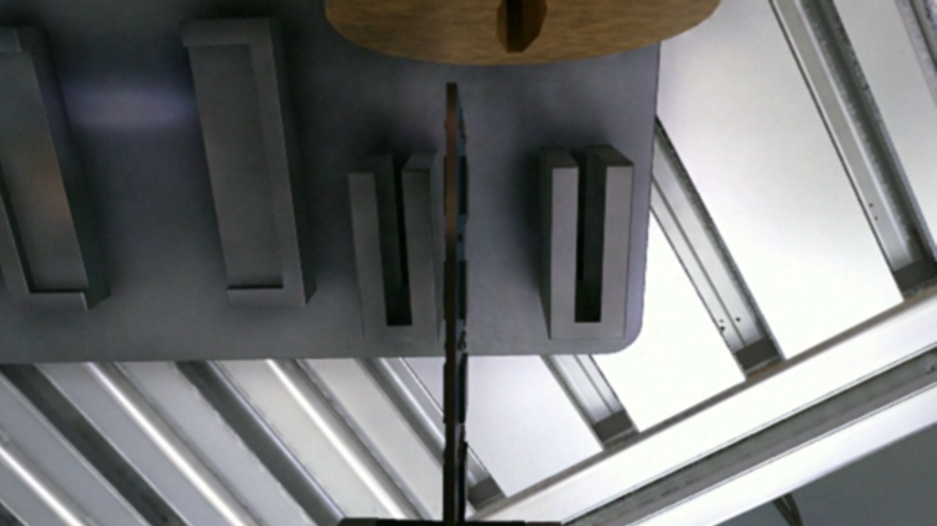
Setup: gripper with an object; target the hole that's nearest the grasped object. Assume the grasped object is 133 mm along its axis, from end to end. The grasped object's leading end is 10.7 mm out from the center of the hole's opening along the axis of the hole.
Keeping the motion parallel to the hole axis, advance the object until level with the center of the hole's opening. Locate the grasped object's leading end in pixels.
[456, 36]

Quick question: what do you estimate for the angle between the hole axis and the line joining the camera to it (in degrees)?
74.6°

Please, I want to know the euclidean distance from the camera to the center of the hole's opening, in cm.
9.4 cm

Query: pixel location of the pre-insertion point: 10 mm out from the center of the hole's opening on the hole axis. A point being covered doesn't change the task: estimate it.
[520, 96]

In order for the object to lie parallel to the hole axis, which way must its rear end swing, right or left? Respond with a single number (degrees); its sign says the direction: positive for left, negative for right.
-1.4

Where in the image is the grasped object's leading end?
[457, 108]

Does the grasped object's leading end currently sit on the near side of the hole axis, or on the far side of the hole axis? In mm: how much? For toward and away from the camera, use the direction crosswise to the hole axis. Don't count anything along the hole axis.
Far side, 5.5 mm

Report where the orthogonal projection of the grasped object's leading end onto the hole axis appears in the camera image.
[520, 101]

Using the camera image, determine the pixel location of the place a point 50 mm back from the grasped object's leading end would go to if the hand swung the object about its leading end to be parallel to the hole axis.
[464, 428]

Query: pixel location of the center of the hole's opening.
[519, 23]

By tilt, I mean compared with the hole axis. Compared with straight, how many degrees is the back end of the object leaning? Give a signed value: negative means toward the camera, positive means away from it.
-4.0°

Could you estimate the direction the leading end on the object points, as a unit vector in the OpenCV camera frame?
[0.01, -1.00, -0.03]

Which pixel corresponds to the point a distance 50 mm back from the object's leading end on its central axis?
[455, 436]
